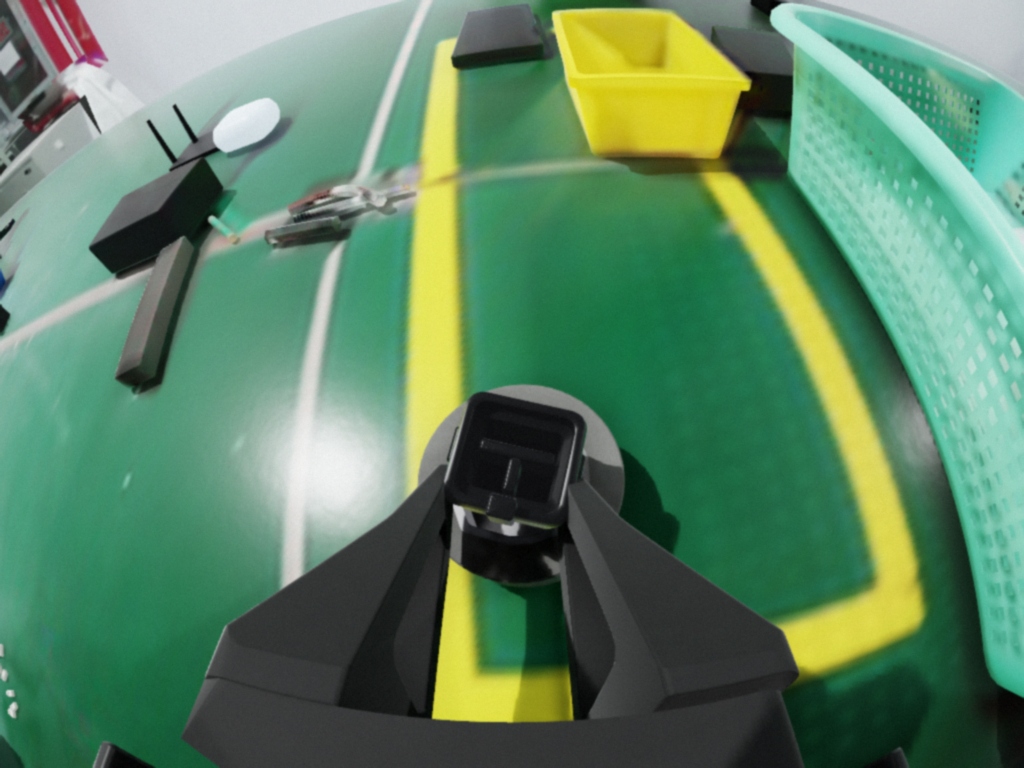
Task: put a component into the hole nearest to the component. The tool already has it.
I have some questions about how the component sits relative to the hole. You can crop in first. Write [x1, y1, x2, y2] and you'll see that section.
[380, 310, 640, 570]
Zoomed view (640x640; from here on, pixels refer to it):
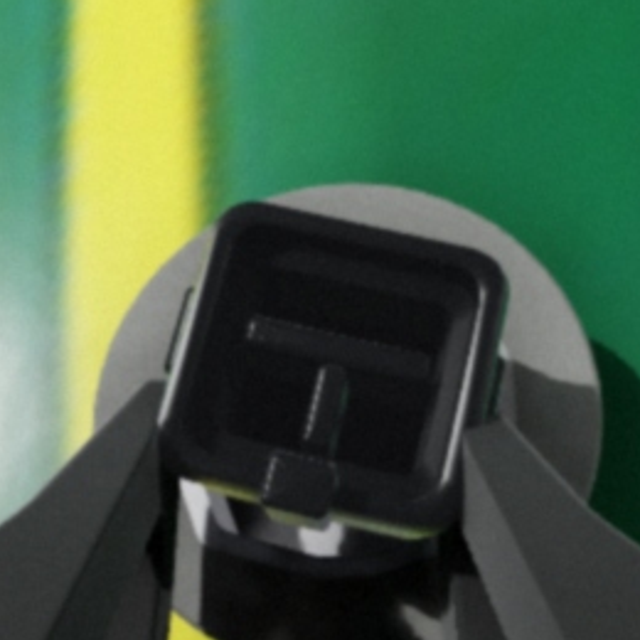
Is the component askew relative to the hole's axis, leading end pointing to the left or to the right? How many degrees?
Left, 3 degrees
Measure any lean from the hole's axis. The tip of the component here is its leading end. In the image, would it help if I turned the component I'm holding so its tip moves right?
Yes
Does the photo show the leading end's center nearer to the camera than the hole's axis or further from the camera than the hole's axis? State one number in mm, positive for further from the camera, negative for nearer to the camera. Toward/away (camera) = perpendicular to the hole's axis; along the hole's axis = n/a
-0.6
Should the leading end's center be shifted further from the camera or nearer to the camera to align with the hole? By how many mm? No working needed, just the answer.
Further, 0.6 mm
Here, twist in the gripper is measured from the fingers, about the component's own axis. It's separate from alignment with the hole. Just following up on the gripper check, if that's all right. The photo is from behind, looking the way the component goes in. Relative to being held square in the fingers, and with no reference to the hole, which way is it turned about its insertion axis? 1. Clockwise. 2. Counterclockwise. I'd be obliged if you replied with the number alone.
1
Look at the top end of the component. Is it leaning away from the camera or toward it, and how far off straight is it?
Toward the camera, 7 degrees
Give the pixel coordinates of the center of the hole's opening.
[341, 411]
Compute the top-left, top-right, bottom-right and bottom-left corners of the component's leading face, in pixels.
[250, 277], [477, 328], [429, 544], [191, 487]
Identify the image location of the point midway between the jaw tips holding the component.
[309, 424]
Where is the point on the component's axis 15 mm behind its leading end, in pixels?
[335, 378]
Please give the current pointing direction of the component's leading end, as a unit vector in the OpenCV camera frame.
[0.02, 0.39, 0.92]
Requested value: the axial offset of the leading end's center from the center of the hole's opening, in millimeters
3.8 mm
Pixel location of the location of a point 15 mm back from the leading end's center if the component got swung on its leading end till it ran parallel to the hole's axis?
[321, 366]
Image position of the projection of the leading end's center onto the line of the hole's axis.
[338, 402]
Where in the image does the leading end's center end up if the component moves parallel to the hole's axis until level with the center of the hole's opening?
[340, 417]
